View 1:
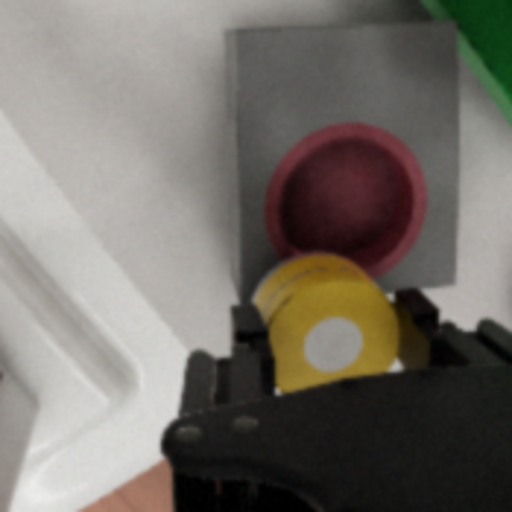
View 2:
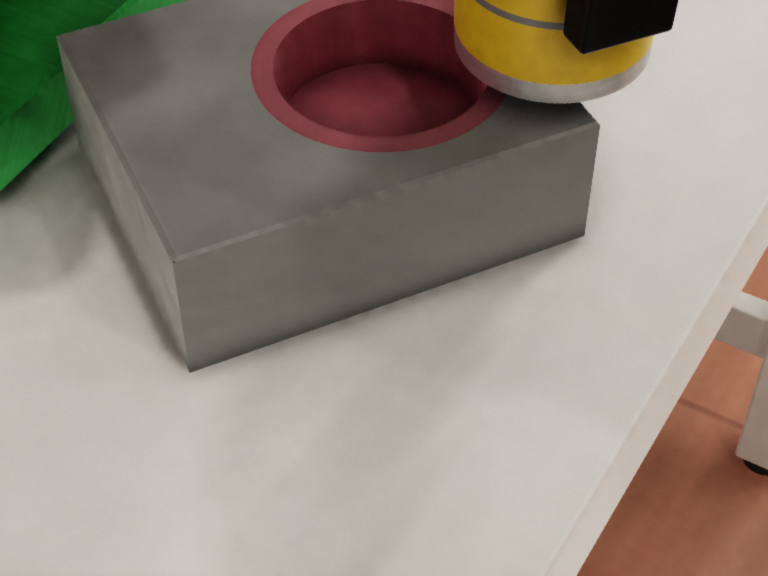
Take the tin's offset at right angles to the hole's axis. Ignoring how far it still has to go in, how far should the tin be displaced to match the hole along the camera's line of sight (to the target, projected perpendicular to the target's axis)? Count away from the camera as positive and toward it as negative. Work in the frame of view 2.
-4.9 mm
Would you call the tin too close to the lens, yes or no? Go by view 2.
No
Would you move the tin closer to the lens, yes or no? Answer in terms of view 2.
Yes
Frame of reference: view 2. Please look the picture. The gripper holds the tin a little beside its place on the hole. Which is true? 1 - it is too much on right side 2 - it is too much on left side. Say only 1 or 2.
1
